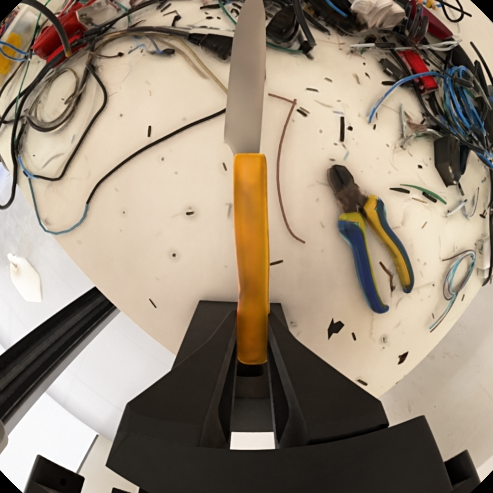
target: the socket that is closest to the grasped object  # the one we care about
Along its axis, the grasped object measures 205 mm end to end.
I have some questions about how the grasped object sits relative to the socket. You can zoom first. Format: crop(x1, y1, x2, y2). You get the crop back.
crop(190, 260, 350, 420)
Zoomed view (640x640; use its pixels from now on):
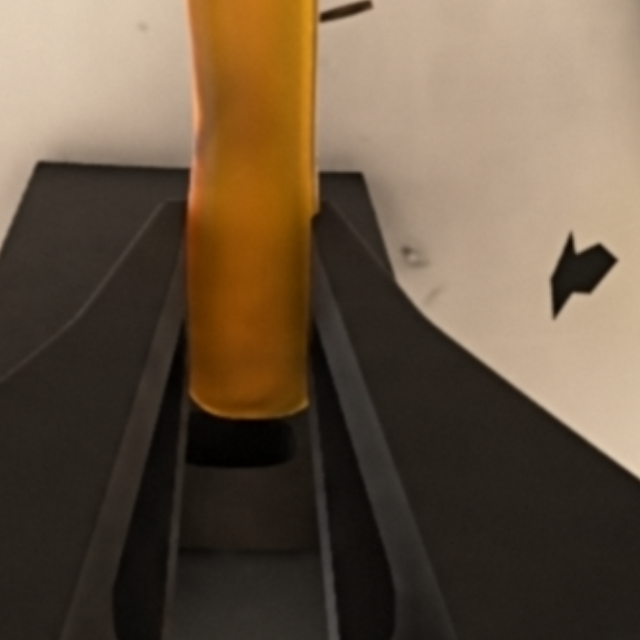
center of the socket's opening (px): (227, 438)
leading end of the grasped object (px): (252, 405)
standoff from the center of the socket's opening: 8.6 mm
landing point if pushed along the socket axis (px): (249, 448)
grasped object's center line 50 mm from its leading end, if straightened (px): (274, 62)
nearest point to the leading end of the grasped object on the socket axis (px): (229, 395)
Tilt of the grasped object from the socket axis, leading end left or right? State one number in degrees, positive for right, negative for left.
3
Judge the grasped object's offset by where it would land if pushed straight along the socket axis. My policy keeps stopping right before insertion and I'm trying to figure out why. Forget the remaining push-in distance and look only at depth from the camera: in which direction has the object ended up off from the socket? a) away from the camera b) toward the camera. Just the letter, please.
b
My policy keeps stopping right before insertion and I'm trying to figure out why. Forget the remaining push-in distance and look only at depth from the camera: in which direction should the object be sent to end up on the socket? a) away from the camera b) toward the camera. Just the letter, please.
a
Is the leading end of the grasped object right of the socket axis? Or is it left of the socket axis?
right
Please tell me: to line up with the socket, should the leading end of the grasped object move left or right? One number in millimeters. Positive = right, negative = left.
-3.2
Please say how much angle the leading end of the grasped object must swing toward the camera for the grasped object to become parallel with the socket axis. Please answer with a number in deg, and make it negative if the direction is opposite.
0
